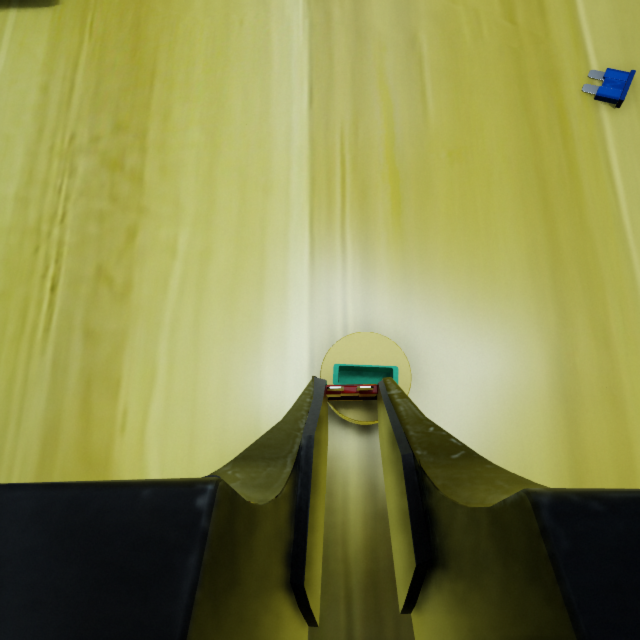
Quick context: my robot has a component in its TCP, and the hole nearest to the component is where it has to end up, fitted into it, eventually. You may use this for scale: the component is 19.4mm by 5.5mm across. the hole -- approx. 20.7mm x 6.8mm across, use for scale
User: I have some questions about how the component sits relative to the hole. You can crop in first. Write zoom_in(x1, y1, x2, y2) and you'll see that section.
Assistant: zoom_in(270, 320, 450, 500)
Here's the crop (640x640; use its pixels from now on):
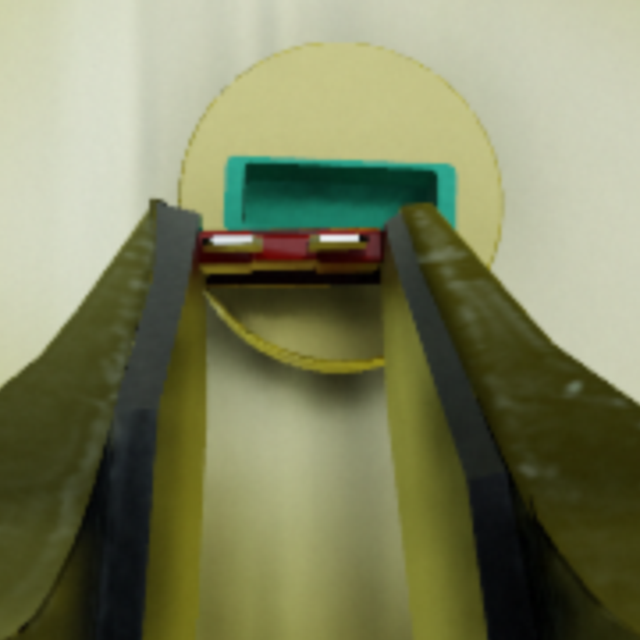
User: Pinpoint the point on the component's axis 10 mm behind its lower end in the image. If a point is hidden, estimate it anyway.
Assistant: (284, 249)
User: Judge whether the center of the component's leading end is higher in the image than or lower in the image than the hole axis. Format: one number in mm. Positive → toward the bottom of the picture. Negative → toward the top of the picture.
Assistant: 7.9
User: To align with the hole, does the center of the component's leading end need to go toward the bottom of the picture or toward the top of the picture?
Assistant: Up
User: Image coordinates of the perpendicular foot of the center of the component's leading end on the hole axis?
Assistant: (343, 179)
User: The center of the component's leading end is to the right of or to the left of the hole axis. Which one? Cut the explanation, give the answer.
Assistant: Left
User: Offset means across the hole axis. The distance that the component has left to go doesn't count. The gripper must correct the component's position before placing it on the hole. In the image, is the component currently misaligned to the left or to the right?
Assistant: To the left
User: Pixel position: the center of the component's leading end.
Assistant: (282, 259)
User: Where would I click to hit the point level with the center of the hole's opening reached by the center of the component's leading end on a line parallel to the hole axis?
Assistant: (282, 271)
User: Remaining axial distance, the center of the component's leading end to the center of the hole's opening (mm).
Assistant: Hard to tell from nearly end-on: probably 9 to 28 mm. A look from the side would help.
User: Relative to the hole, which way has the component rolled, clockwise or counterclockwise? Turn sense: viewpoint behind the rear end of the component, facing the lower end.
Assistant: Counterclockwise
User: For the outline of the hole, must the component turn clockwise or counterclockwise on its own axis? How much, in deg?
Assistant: Clockwise, 3.5°
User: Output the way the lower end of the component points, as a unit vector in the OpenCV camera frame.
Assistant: [0.05, 0.25, 0.97]
